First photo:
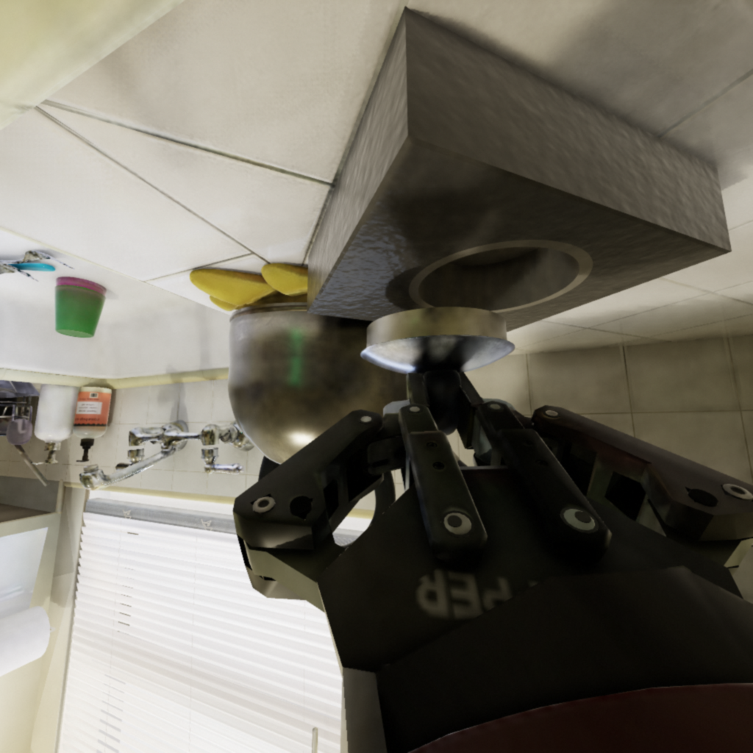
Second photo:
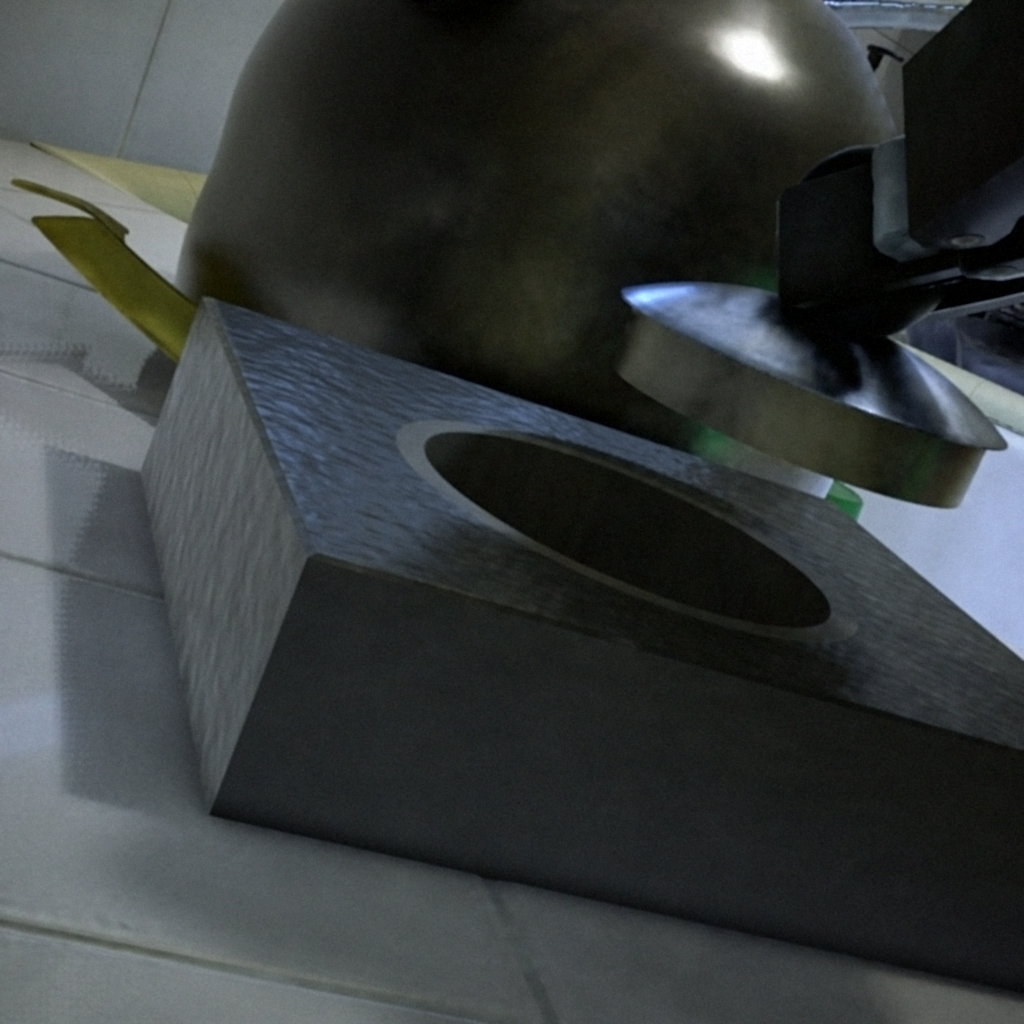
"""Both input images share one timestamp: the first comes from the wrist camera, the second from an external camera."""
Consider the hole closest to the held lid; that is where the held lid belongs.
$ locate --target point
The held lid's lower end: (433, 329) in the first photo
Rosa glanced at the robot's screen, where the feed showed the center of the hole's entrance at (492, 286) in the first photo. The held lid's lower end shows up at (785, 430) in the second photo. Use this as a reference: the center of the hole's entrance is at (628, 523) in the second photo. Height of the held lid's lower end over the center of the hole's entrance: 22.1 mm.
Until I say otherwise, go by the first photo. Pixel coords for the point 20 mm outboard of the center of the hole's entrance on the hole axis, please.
(495, 324)
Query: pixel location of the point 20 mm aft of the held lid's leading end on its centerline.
(435, 368)
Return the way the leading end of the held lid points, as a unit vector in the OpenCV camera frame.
[-0.01, -0.99, 0.13]
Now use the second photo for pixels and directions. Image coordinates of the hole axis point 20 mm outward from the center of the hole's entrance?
(673, 418)
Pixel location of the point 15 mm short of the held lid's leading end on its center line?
(817, 354)
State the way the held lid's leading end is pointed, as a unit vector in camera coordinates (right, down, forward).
[-0.35, 0.91, 0.23]
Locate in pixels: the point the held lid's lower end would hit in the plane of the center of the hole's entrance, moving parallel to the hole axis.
(737, 538)
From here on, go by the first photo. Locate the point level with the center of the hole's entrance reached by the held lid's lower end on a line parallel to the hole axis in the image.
(432, 288)
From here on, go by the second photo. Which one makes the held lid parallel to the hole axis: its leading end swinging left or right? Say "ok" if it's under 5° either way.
ok
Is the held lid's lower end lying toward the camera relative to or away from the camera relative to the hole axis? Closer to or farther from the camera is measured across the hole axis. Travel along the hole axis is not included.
Away
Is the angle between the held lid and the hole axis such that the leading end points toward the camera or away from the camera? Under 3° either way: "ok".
ok
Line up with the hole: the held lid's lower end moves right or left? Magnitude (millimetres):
18.9 mm left
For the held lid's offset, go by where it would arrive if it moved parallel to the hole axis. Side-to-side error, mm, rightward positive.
18.9 mm
